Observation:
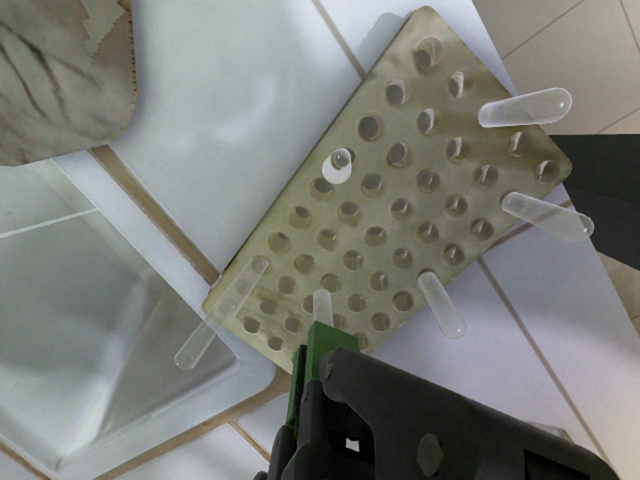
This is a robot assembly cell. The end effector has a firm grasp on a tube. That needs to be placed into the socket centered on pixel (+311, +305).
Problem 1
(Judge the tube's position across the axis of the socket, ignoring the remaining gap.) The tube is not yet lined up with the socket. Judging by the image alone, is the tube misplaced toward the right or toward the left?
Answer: Toward the right
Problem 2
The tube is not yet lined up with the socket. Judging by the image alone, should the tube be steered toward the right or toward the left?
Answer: Toward the left
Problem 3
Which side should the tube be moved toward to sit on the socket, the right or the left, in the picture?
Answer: left
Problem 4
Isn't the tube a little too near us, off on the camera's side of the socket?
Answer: Yes
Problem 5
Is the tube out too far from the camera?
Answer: No
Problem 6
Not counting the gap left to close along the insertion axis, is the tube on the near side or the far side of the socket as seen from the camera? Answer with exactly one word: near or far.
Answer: near
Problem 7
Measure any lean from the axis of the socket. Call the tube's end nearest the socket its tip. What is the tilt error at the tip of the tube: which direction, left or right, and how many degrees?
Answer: Left, 7°
